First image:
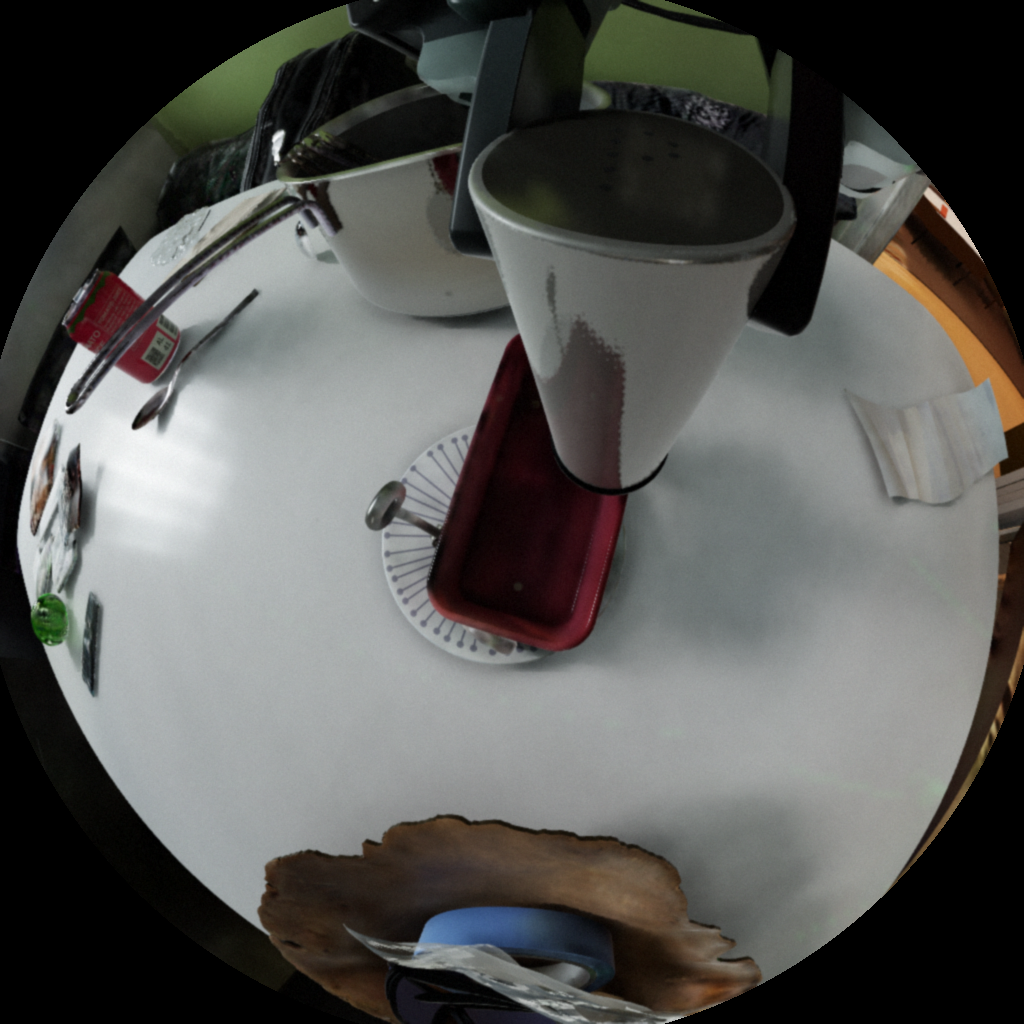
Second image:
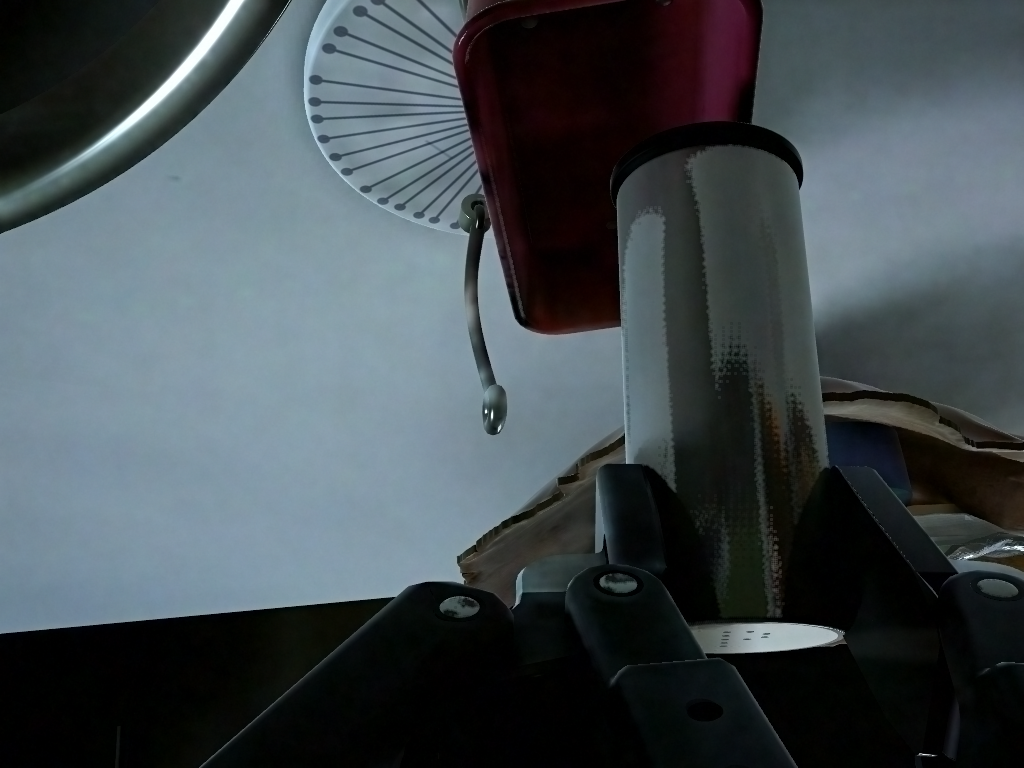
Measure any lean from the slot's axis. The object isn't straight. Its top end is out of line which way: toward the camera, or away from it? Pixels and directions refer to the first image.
toward
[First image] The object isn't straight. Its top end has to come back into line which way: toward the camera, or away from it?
away
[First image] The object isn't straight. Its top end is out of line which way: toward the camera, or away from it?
toward
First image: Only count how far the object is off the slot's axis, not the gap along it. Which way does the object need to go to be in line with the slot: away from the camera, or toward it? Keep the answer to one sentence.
It needs to go toward the camera.
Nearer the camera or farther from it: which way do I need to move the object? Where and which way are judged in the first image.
Nearer the camera.
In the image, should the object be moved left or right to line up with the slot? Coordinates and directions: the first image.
Left
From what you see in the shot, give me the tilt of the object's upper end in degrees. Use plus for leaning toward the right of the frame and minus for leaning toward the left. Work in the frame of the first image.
-5.3°
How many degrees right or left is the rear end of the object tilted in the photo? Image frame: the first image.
5.3° left.
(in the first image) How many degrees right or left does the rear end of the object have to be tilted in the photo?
5.3° right.
